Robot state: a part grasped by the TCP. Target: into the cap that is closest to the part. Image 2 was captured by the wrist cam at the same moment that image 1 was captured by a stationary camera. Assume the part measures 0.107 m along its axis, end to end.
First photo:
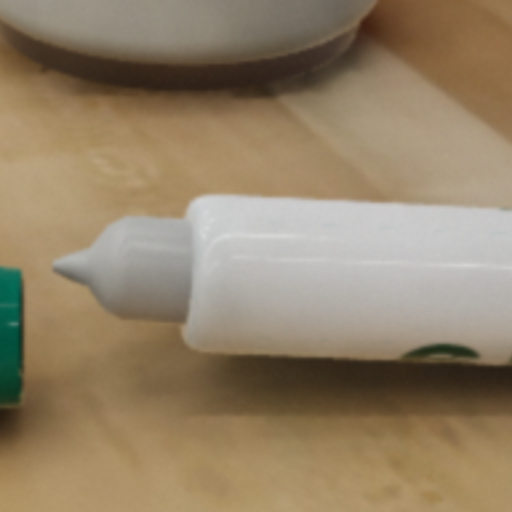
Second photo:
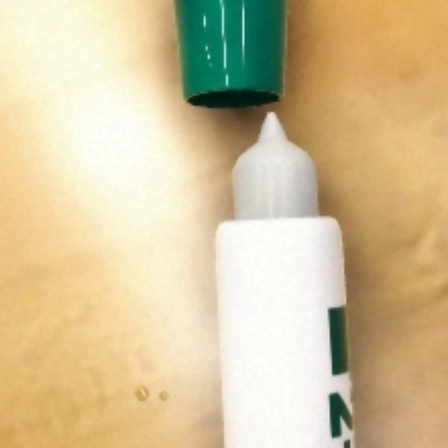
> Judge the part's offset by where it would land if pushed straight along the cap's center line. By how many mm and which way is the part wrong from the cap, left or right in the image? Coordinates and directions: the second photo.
5 mm right
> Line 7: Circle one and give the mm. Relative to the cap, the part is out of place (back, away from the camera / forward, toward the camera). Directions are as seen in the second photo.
Forward, toward the camera, 6 mm
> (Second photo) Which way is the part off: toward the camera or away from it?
Toward the camera, 6 mm.
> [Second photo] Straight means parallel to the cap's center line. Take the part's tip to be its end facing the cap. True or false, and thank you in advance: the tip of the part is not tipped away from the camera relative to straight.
True
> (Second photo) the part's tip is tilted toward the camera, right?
yes
